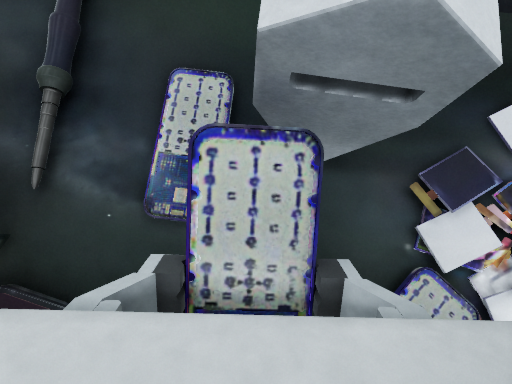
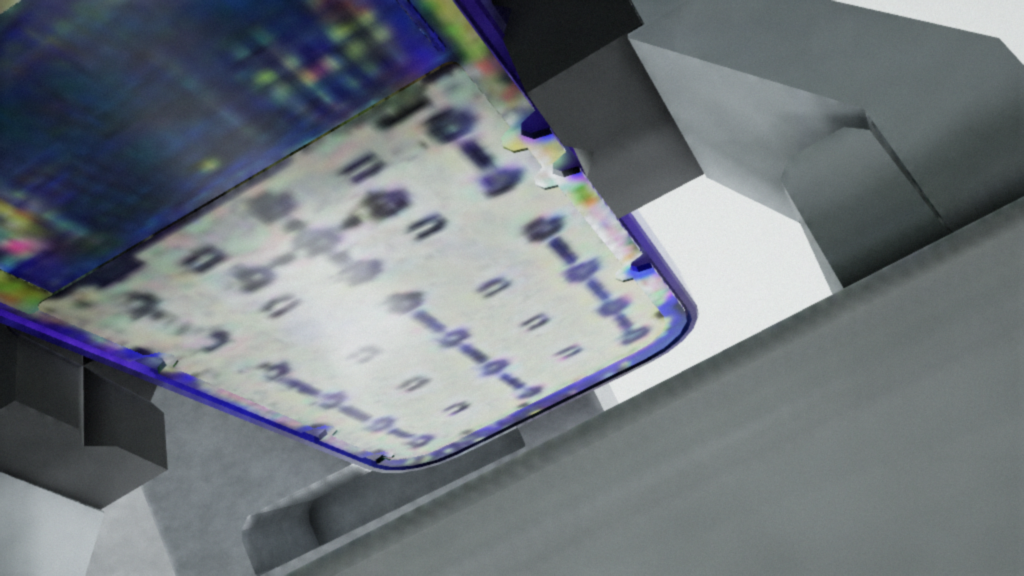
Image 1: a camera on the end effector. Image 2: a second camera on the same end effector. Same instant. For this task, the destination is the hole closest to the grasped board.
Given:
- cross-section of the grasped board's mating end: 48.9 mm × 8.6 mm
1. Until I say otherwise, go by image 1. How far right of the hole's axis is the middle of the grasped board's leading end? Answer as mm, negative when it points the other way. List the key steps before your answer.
Leading end at (257, 126), hole at (353, 89)
Gap along the axis ≈ 20.4 mm
Pushed straight in, it lands at (263, 77)
Its miss has a component of 90.7 px left
Scale that way ≈ 2.64 px/mm
Offset = 90.7 / 2.64 = 34.4 mm
Answer: -34.4

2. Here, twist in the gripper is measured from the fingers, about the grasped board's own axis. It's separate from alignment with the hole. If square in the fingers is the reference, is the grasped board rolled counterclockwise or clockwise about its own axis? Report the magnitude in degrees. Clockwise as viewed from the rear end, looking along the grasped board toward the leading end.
1° clockwise

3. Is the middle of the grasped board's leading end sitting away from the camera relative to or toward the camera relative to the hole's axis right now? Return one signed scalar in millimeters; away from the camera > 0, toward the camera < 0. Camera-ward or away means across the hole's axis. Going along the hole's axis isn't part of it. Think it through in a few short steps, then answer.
Image 1: leading end at (257, 126), hole at (353, 89)
Image 2: leading end at (545, 386), hole at (376, 485)
Let g be the gap along the axis, d the offset away from image 1's camera, and s the offset to the right in image 1
s ≈ -34.3 mm
In image 1 it looks 11.1 mm out along the axis: 0.84 g + 0.54 d + 0.09 s = 11.1
In image 2 it looks -7.4 mm across the axis (down is positive): -0.93 d + 0.35 s = -7.4
Solving: g = 20.1 mm, d = -5.0 mm
Answer: -5.0

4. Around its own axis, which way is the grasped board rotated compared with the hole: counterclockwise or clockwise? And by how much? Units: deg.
1° clockwise

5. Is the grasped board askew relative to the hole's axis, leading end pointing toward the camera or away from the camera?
toward

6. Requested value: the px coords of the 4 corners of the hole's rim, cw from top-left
(291, 72), (425, 90), (410, 104), (287, 87)

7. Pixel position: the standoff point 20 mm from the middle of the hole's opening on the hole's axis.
(351, 137)

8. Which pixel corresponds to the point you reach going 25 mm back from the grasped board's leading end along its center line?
(254, 193)

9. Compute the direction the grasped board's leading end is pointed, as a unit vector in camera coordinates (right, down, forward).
[0.05, -0.99, -0.12]

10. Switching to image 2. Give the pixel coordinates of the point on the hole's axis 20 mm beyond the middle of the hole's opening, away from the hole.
(331, 496)

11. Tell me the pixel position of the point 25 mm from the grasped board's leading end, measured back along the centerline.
(466, 327)

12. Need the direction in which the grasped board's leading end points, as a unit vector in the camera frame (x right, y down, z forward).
[0.40, 0.36, 0.84]

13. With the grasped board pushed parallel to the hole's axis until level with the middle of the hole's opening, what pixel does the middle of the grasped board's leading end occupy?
(566, 388)

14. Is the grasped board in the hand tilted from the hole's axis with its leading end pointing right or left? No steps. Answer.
right

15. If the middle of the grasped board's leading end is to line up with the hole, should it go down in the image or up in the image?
down
